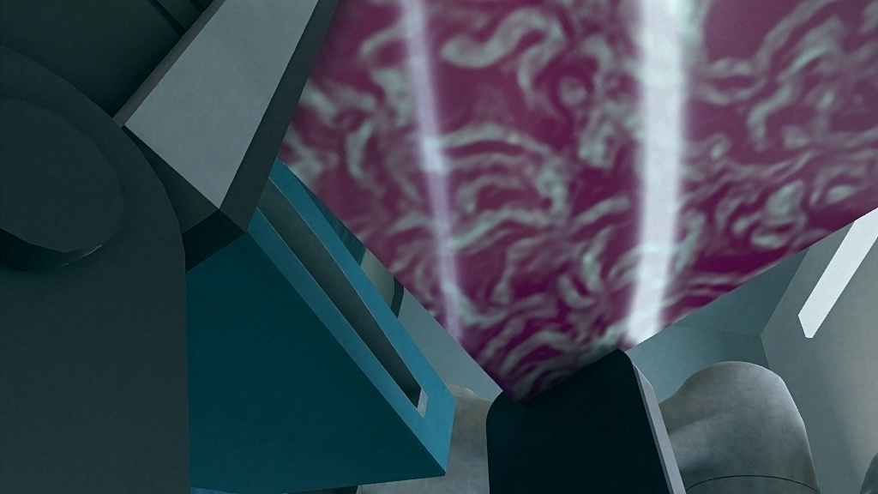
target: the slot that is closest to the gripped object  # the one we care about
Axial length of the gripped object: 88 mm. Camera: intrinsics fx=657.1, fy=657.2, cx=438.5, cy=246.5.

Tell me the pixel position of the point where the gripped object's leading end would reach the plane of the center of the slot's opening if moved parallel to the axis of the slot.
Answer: (295, 302)
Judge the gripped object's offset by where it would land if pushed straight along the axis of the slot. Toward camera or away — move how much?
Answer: 7.3 mm away from the camera.
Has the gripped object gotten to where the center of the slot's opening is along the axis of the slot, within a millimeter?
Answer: No
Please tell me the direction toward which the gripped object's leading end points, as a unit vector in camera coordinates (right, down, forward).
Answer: [-0.81, 0.53, 0.25]
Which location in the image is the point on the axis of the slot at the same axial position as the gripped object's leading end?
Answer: (411, 234)
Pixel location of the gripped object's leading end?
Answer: (395, 278)
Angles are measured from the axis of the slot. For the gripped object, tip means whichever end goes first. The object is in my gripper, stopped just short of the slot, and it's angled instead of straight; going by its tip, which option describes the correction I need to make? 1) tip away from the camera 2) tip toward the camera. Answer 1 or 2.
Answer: 1
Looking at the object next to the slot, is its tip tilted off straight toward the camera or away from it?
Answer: Its tip is tilted off toward the camera.
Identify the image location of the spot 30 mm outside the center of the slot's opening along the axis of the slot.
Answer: (528, 202)
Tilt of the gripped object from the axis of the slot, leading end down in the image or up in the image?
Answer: Down
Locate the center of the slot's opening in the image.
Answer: (318, 260)
